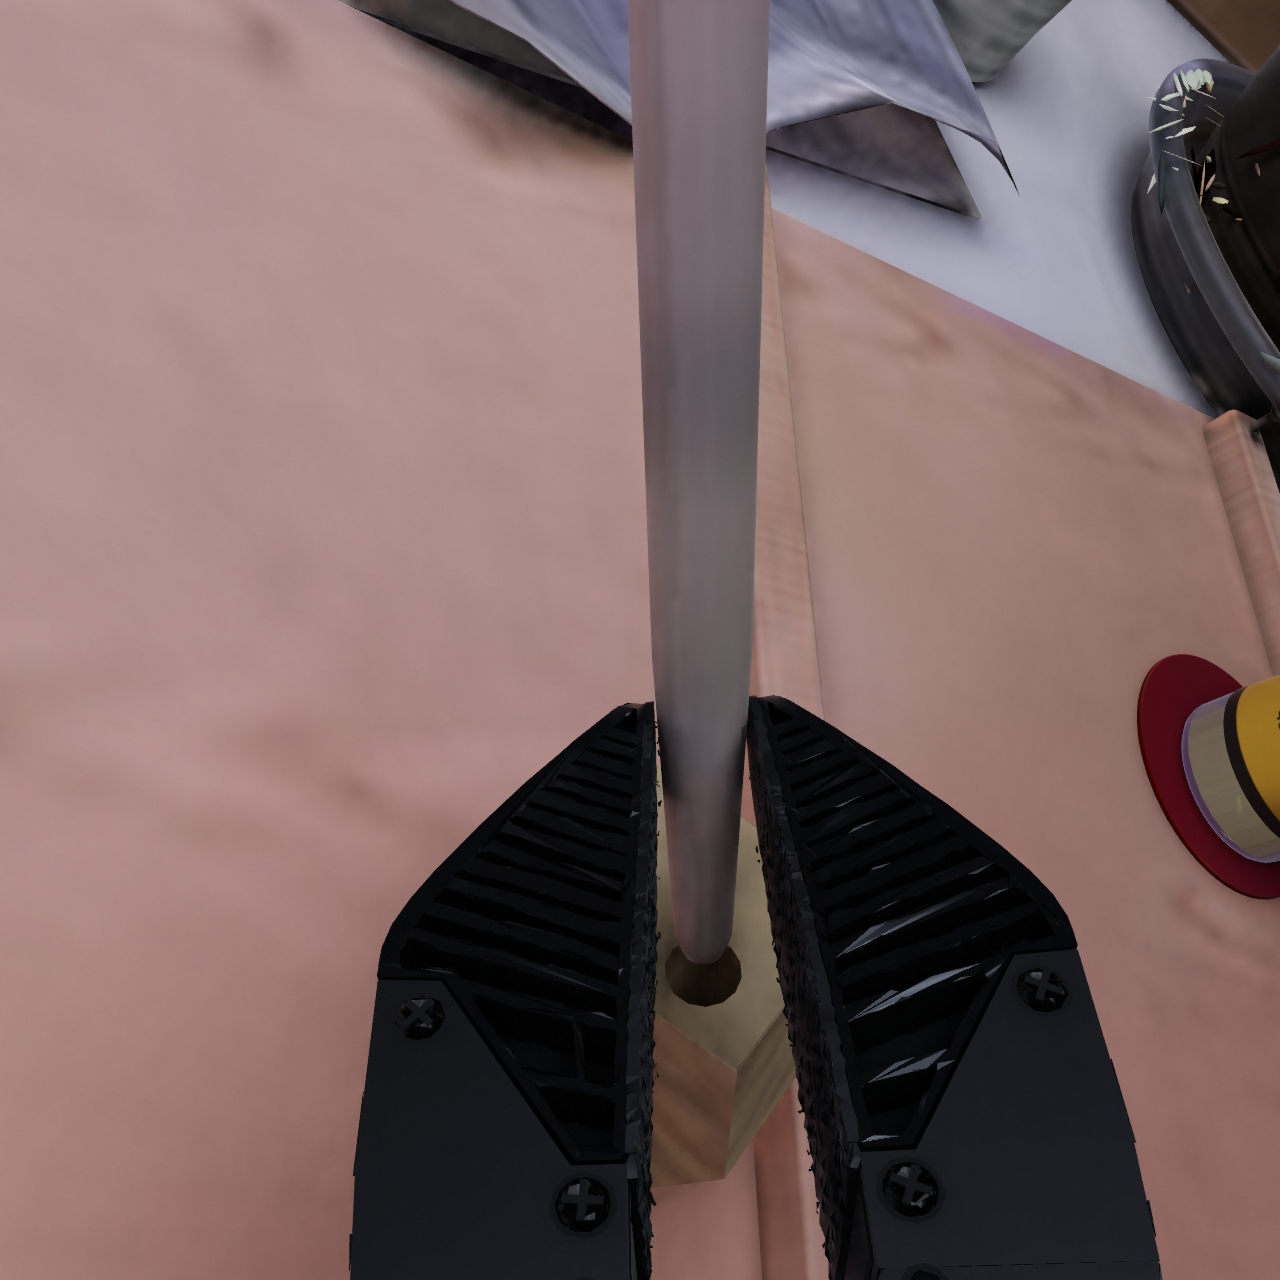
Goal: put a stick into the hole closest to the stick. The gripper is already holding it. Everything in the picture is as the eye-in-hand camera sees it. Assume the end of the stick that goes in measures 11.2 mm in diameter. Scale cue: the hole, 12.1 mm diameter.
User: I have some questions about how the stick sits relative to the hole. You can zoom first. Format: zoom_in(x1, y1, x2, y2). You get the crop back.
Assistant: zoom_in(530, 820, 840, 1130)
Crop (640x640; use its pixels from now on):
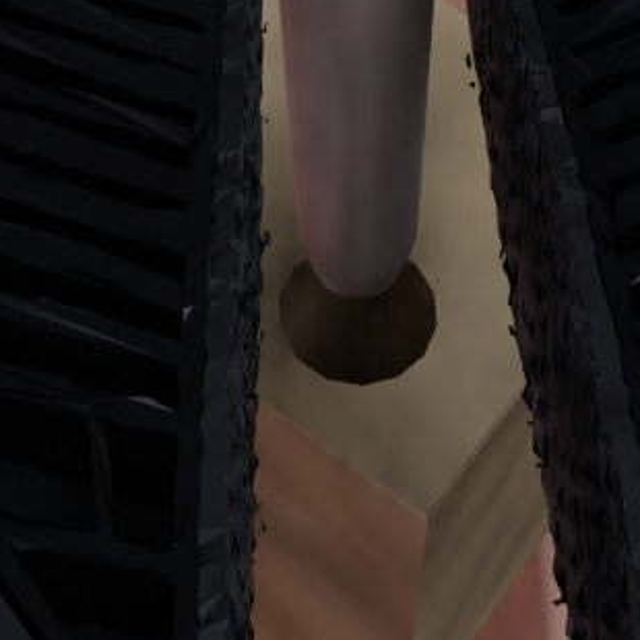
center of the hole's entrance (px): (357, 311)
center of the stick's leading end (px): (357, 264)
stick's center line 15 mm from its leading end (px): (356, 129)
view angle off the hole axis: 29°
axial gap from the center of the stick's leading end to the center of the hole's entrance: 6.8 mm
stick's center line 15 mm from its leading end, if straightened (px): (364, 155)
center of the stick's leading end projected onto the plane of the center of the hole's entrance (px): (354, 309)
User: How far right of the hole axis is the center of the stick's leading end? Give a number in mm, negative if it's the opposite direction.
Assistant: -0.3
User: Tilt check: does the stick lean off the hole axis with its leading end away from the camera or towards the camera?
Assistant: towards
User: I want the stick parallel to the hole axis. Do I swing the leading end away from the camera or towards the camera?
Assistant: away
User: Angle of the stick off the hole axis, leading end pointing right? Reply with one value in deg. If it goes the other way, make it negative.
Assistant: +2
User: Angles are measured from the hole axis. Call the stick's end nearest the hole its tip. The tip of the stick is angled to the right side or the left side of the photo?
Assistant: It is angled to the right side.
